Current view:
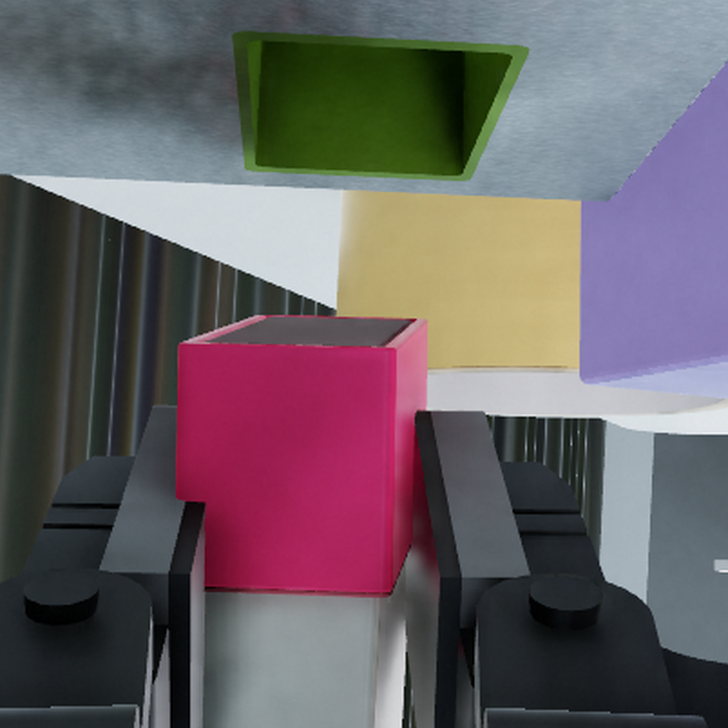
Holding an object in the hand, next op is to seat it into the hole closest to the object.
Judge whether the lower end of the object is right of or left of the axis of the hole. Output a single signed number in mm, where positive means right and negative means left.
-4
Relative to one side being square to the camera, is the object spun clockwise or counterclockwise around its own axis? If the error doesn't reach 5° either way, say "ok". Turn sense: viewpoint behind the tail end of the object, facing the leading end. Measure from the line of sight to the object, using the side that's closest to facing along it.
counterclockwise
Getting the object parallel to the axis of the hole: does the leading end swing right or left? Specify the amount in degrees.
right, 1°
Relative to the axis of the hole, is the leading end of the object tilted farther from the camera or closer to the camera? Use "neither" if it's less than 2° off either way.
closer
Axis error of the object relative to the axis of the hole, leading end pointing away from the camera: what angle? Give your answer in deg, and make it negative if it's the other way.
-13
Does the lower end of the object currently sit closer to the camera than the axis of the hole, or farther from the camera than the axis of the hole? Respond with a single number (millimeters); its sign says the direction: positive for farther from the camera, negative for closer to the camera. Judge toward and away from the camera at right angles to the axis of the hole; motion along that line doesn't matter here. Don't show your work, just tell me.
1
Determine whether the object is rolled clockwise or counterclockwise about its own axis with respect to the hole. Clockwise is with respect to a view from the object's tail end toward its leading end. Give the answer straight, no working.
counterclockwise
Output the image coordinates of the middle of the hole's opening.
x=368, y=117
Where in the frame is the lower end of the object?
x=317, y=329
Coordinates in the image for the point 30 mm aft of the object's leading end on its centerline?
x=311, y=664
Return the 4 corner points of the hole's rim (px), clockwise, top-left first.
x=246, y=39, x=514, y=53, x=461, y=176, x=255, y=166
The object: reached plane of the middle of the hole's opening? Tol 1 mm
no
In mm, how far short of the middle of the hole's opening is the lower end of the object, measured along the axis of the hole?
20 mm
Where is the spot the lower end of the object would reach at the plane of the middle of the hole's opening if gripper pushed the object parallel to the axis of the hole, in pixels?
x=326, y=119
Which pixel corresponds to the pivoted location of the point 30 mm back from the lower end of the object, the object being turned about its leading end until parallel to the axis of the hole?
x=302, y=676
